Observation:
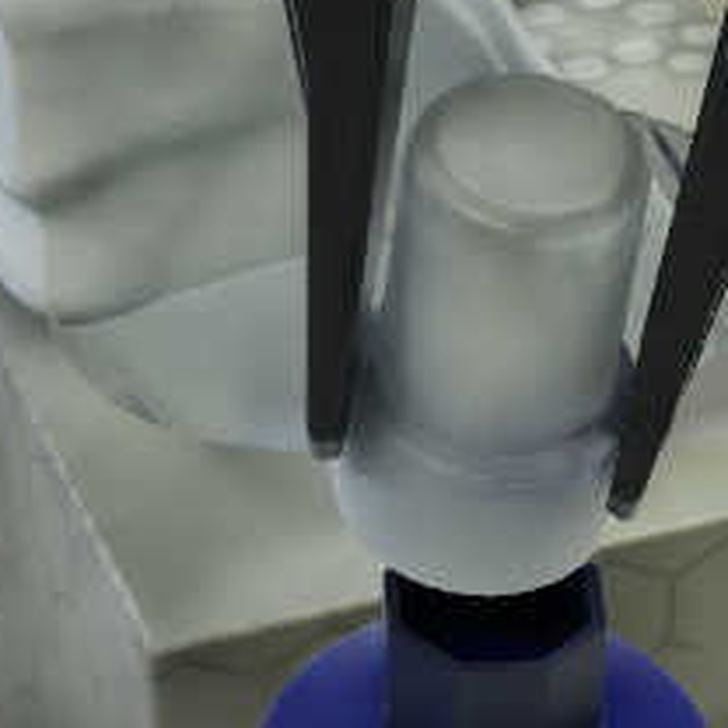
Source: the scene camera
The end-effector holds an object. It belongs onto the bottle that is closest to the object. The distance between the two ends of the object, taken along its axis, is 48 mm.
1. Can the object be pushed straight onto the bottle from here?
No. Swing the object's top 4° to the left and 10° away from the viewer, pivoting on its bottom. Move the object 2.3 mm to the right and 4.8 mm toward the viewer. Then guide it straight on.
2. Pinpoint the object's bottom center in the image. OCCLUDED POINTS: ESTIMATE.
(474, 486)
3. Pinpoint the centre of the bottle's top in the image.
(493, 598)
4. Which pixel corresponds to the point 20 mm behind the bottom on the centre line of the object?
(495, 351)
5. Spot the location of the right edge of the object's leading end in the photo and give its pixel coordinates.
(618, 499)
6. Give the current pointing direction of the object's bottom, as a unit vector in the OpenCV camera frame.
[-0.11, 0.63, 0.77]
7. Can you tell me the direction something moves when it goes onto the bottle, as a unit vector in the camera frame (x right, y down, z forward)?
[-0.03, 0.76, 0.65]
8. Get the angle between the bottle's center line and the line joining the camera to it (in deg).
49
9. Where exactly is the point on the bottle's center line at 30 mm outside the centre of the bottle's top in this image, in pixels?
(503, 362)
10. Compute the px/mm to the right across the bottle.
9.9
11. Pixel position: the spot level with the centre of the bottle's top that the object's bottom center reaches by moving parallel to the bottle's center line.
(471, 566)
